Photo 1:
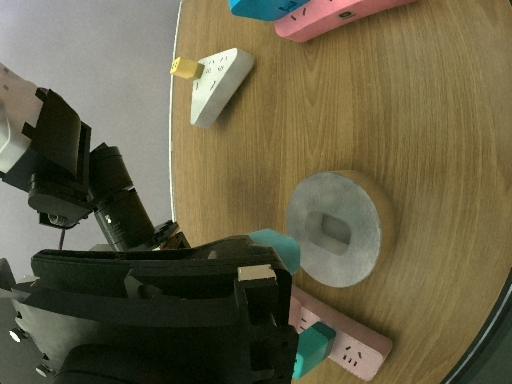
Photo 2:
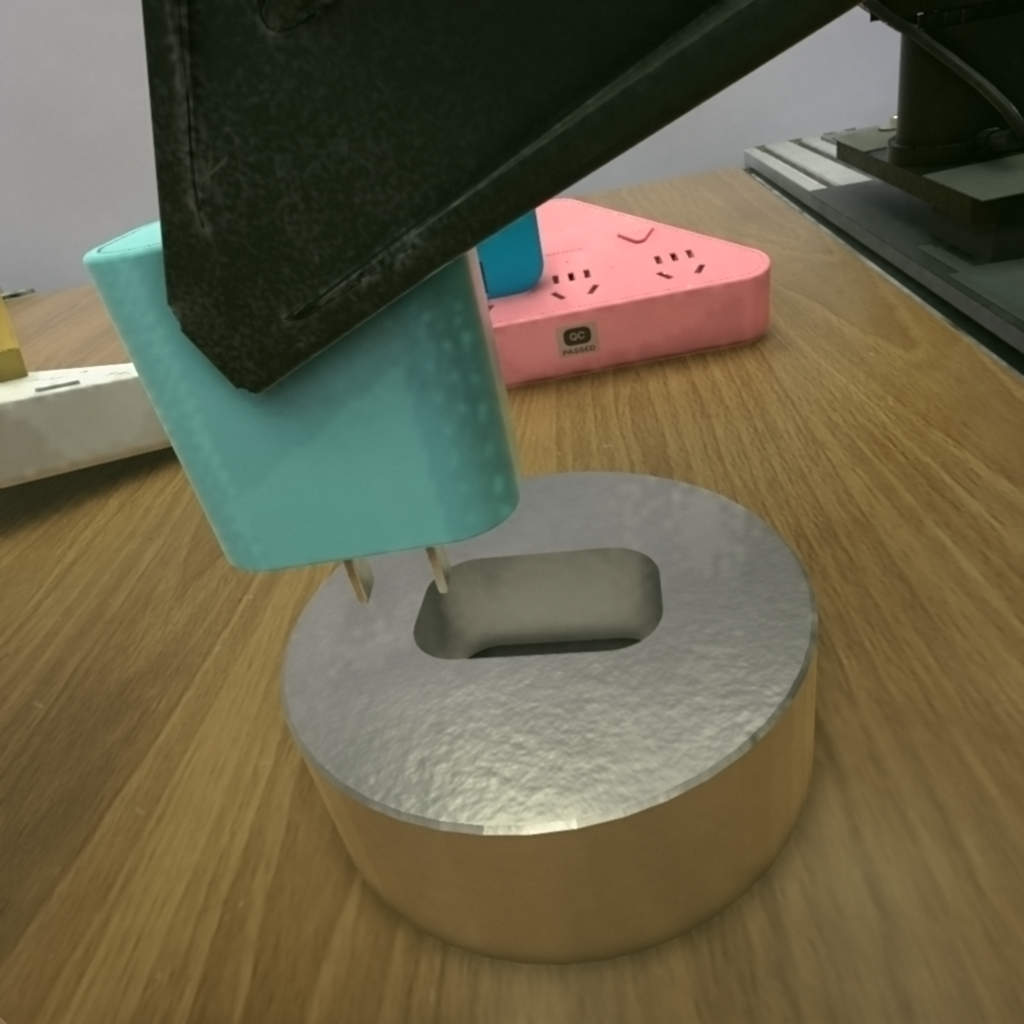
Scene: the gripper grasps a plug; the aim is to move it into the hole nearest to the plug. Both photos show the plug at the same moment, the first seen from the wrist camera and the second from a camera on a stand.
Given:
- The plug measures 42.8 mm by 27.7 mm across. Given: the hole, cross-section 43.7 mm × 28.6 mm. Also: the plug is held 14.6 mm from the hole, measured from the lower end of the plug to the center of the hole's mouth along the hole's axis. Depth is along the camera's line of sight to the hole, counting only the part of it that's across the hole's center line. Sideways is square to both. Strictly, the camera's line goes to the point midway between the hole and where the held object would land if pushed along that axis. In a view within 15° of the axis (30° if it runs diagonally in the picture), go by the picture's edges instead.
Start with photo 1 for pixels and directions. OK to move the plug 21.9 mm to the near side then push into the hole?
No. Twist the plug 6 deg clockwise, as seen from its rear end. Then make that move, and push it straight in.
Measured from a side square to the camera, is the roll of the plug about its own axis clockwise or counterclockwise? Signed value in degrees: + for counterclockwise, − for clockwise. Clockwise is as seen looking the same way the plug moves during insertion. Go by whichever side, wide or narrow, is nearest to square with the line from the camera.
-32
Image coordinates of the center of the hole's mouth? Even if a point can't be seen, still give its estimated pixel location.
(326, 232)
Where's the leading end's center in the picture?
(295, 244)
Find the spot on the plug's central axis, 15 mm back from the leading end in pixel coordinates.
(281, 249)
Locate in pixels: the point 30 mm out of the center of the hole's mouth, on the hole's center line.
(299, 242)
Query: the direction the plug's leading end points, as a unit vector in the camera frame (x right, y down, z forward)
[0.82, -0.11, 0.56]
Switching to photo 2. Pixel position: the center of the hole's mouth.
(537, 599)
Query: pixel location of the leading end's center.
(407, 589)
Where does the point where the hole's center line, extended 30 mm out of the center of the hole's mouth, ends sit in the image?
(505, 451)
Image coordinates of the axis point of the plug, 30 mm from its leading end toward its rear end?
(349, 419)
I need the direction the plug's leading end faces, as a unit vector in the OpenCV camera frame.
[0.19, 0.83, 0.52]
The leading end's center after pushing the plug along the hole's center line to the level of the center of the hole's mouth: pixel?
(429, 658)
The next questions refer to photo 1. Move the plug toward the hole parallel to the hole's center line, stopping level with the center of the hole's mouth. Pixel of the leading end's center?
(307, 240)
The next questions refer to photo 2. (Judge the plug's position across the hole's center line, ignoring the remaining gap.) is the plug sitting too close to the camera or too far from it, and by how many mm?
too close to the camera, 7.6 mm
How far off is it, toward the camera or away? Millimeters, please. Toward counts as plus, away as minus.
+7.6 mm
